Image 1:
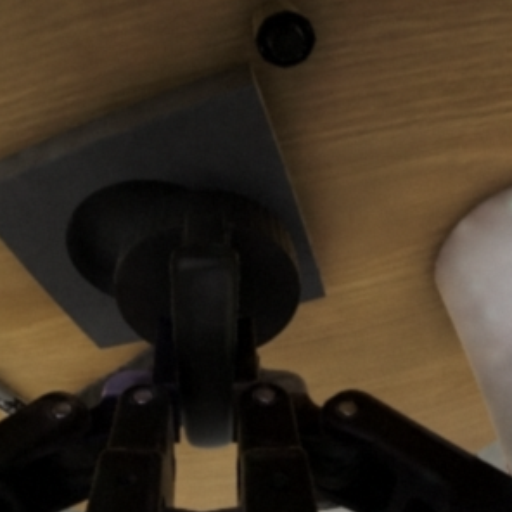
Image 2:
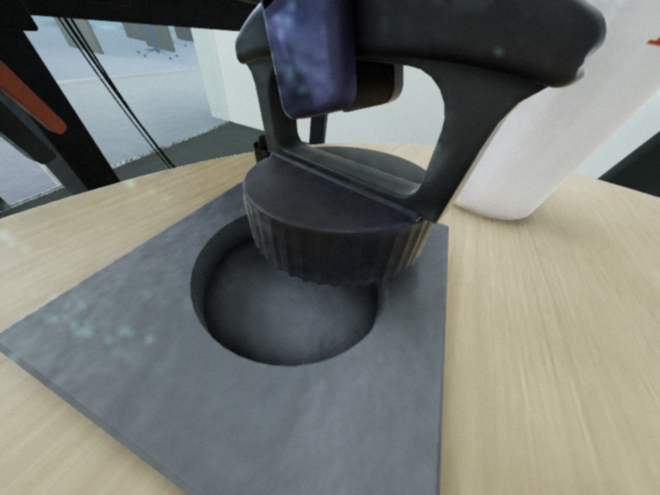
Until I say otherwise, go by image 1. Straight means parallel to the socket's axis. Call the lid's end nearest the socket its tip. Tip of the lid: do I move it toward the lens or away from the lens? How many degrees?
Toward the lens, 8°

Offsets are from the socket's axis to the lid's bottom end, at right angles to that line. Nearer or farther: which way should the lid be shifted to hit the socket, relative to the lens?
Farther

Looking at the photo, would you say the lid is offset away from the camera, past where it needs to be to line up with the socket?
No

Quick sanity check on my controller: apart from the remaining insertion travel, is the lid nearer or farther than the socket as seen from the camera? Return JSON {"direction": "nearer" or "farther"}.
{"direction": "nearer"}

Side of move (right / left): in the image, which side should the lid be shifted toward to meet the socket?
Left
